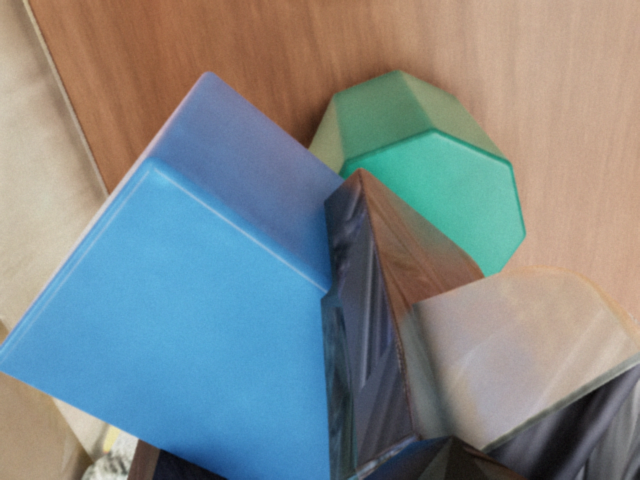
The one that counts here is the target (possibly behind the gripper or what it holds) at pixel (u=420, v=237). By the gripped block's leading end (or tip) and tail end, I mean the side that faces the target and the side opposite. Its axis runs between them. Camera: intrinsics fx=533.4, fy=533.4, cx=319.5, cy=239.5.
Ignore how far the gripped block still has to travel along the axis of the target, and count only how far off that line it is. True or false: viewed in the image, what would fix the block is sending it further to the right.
True

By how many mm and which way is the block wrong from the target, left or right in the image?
18.3 mm left

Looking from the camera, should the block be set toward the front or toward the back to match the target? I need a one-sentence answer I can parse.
It should be set toward the back.

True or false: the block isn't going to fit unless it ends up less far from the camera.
False
